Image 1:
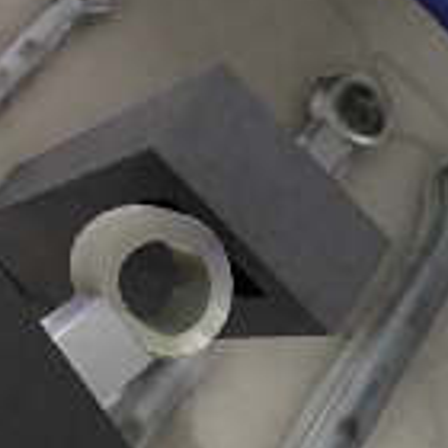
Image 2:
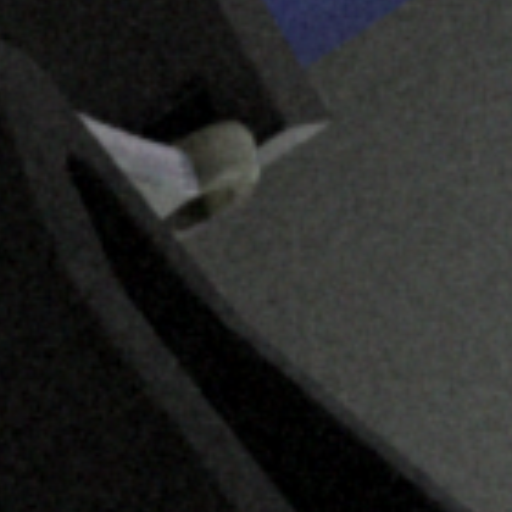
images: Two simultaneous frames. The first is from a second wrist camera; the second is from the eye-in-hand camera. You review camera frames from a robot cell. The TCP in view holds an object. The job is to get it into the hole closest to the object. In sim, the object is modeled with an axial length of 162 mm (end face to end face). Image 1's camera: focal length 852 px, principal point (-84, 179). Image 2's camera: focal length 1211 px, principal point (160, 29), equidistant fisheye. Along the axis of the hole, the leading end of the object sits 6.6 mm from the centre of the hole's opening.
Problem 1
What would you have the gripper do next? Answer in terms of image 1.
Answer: Tilt the object's tail end 13 degrees right and 6 degrees closer to the camera, pivoting on its leading end. Move the object 16.7 mm farther from the camera. Then slide it straight in.
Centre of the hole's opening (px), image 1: (200, 248)
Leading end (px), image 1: (207, 235)
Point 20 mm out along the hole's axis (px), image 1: (137, 334)
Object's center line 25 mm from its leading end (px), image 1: (85, 335)
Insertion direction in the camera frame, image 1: [0.64, -0.68, 0.35]
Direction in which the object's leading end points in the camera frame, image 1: [0.79, -0.58, 0.19]
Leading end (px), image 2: (213, 199)
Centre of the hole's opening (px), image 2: (152, 135)
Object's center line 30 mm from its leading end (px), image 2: (132, 167)
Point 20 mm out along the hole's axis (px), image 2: (92, 142)
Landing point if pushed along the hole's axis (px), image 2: (230, 194)
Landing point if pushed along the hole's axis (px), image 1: (229, 206)
